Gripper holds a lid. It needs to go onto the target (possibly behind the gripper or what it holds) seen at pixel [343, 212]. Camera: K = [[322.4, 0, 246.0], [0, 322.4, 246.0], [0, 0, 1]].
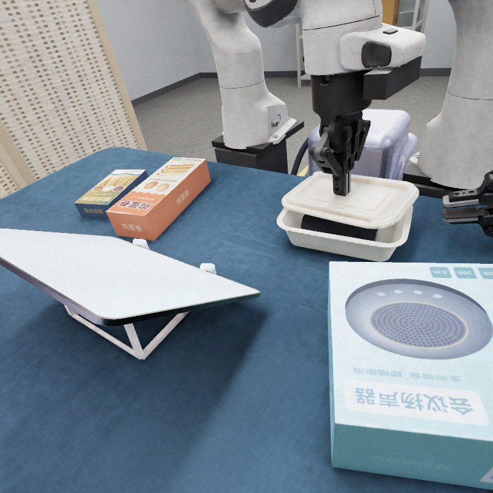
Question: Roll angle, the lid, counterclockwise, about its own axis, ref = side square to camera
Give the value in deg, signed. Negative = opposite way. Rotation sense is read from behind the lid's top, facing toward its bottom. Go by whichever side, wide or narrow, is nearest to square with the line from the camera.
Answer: -30
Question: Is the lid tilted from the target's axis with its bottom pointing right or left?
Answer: Right
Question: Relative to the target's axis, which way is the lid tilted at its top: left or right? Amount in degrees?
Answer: Left, 5 degrees
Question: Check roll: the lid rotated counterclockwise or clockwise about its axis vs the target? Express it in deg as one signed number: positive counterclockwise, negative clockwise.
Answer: -15
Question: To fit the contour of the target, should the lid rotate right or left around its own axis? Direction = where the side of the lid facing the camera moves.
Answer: Right
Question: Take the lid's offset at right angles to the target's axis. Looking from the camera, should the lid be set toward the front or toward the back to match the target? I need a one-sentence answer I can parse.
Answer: It should be set toward the front.
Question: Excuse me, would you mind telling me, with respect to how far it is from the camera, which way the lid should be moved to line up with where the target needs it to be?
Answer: Nearer the camera
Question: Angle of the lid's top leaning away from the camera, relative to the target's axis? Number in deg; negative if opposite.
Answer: 2
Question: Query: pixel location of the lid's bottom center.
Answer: (345, 197)
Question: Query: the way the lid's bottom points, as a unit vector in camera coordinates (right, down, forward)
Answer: [0.21, 0.80, 0.57]
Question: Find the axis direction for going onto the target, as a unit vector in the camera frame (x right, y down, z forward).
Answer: [0.14, 0.77, 0.62]
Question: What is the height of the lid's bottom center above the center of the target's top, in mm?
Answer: 9.7 mm
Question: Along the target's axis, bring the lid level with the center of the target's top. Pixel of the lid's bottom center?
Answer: (345, 202)
